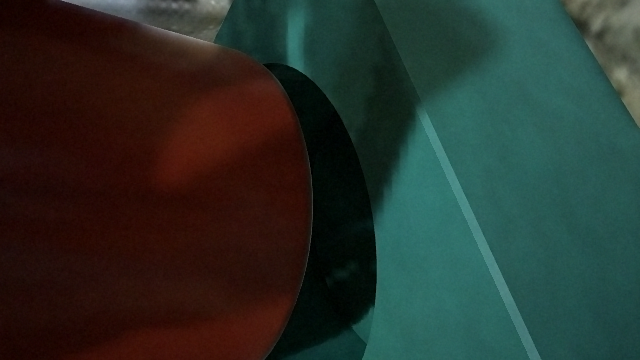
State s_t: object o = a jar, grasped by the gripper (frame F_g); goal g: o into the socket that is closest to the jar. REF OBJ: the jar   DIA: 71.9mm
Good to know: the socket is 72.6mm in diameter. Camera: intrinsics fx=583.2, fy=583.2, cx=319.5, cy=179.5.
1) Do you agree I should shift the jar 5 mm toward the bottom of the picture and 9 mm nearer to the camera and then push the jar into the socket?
No. Tilt the jar's tail end 8 degrees toward the bottom of the picture and 9 degrees further from the camera, pivoting on its leading end. Then make that move, and slide it straight in.
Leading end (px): (214, 216)
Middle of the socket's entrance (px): (268, 235)
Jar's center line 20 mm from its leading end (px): (127, 211)
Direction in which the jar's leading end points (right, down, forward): [0.74, 0.09, 0.66]
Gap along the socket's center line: 8 mm
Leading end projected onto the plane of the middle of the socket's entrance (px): (247, 213)
